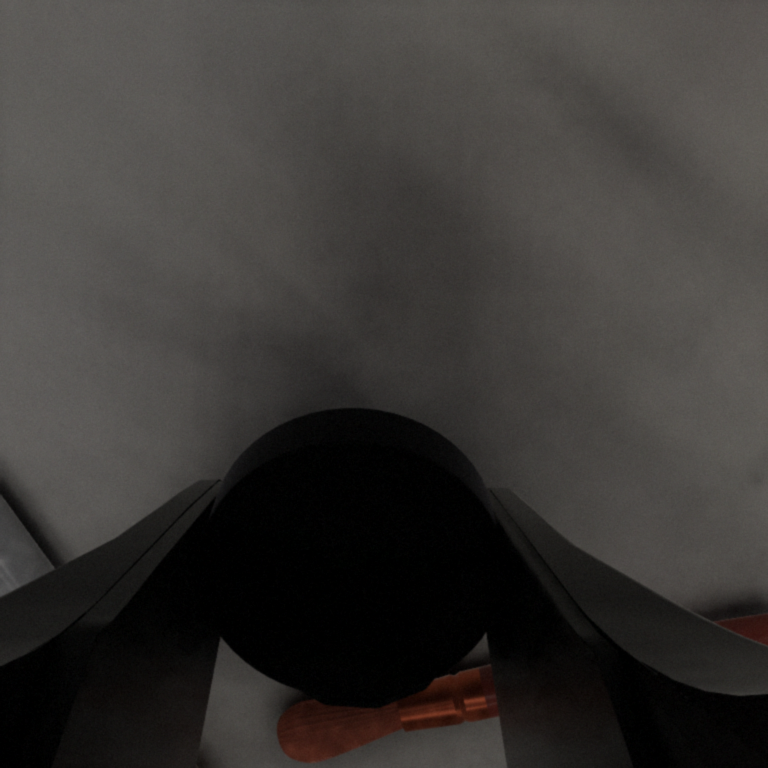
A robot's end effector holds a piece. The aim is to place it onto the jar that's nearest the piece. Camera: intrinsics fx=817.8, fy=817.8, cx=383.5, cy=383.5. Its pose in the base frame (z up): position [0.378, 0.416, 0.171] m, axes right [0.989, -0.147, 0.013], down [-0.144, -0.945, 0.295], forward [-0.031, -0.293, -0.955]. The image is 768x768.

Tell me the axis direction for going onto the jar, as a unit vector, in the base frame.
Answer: [0.00, 0.00, -1.00]
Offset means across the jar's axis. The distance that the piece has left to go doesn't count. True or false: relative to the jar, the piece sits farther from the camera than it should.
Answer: False
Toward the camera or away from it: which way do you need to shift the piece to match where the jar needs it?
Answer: Away
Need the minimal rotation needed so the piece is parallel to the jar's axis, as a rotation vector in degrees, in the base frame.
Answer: [-6, 1, 0]
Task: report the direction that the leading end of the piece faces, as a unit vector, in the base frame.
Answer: [0.02, 0.10, -1.00]
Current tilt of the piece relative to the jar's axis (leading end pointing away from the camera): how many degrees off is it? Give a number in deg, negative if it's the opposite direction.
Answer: -6
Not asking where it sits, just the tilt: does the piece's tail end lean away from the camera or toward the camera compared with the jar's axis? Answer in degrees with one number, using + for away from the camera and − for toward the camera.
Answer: 6
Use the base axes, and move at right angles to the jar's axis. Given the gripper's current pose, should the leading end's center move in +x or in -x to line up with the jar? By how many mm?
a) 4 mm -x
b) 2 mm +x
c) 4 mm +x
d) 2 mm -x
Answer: a
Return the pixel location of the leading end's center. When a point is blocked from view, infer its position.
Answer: [353, 534]
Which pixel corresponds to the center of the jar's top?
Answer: [359, 622]
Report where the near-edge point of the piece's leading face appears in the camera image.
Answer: [358, 406]
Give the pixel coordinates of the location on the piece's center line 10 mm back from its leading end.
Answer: [352, 570]
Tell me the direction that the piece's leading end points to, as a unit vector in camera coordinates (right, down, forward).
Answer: [-0.01, -0.39, 0.92]
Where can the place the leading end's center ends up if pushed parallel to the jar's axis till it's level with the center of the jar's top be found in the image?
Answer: [355, 493]
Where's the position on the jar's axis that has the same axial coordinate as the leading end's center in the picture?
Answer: [357, 675]
